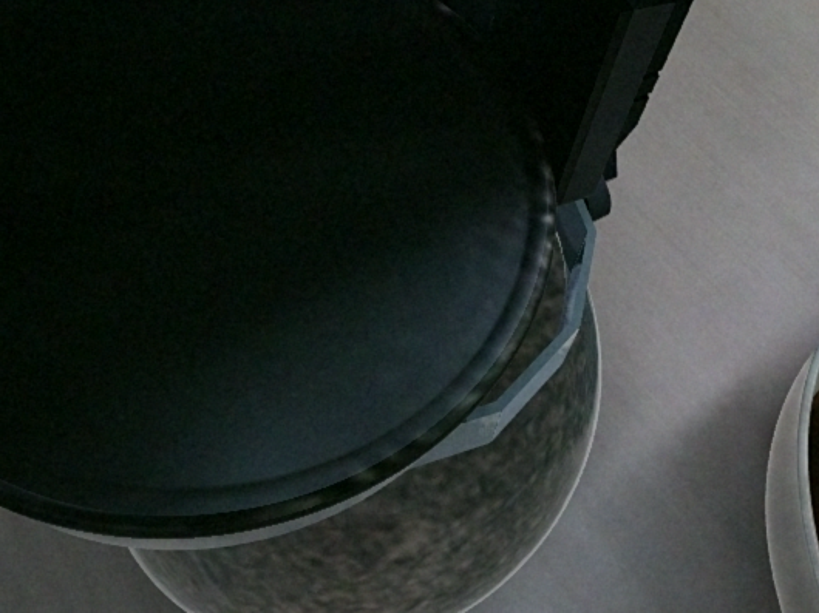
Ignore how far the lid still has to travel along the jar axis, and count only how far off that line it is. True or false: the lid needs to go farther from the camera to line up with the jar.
True
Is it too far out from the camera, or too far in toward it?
Too far in toward the camera, 4 mm.
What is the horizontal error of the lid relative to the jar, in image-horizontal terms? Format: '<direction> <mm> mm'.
left 17 mm
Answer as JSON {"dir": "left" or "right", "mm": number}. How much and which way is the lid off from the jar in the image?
{"dir": "left", "mm": 17}
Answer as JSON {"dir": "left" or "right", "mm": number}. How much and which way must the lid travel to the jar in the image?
{"dir": "right", "mm": 17}
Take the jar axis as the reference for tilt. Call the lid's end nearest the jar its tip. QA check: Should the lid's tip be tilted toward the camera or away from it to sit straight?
The tip should be tilted 9° toward the camera.
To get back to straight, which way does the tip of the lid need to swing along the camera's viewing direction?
Toward the camera
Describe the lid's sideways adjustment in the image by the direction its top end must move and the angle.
Left, 3°
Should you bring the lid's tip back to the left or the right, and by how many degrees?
The right, 3°
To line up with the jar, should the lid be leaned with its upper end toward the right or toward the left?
Its upper end should be leaned toward the left.
